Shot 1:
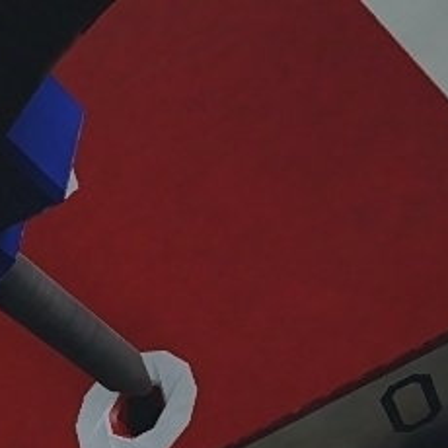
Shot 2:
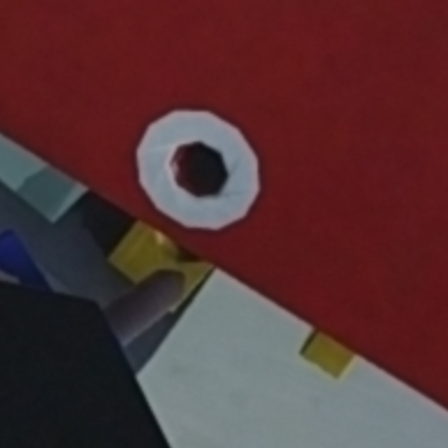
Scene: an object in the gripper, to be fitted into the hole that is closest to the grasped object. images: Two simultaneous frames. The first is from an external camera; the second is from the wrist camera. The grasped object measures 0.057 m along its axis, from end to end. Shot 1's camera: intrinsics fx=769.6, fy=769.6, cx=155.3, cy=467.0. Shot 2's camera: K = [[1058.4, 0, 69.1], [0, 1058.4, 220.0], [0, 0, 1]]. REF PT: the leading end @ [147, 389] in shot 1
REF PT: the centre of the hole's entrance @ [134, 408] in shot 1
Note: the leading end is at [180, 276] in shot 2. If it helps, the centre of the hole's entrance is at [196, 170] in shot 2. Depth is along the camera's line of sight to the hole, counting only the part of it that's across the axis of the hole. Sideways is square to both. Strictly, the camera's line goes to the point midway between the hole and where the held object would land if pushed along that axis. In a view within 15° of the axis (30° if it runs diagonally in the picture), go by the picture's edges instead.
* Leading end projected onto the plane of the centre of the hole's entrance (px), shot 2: [208, 239]
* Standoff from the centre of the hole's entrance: 12.9 mm
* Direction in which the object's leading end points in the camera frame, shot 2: [0.54, -0.30, 0.79]
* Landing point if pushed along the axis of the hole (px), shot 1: [191, 437]
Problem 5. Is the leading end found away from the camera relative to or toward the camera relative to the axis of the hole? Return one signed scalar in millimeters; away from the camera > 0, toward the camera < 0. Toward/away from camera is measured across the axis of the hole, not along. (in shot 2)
8.6
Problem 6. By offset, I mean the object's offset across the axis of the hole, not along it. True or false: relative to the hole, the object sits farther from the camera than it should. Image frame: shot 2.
True
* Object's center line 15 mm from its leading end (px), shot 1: [65, 325]
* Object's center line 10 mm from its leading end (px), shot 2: [148, 300]
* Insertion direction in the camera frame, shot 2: [0.44, -0.43, 0.79]
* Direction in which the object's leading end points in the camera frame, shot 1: [0.60, 0.41, 0.68]
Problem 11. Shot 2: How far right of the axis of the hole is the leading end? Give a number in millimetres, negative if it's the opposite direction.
8.4
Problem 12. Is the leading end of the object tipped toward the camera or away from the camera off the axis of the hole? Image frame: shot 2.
Away
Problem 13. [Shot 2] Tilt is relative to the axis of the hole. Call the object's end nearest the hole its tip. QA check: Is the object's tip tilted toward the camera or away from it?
The tip is tilted 2.2° away from the camera.
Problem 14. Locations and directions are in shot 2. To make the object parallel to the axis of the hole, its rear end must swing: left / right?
Right
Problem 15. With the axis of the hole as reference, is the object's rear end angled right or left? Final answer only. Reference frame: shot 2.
Left
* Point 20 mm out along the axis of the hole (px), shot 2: [148, 225]
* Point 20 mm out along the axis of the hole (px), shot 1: [58, 331]
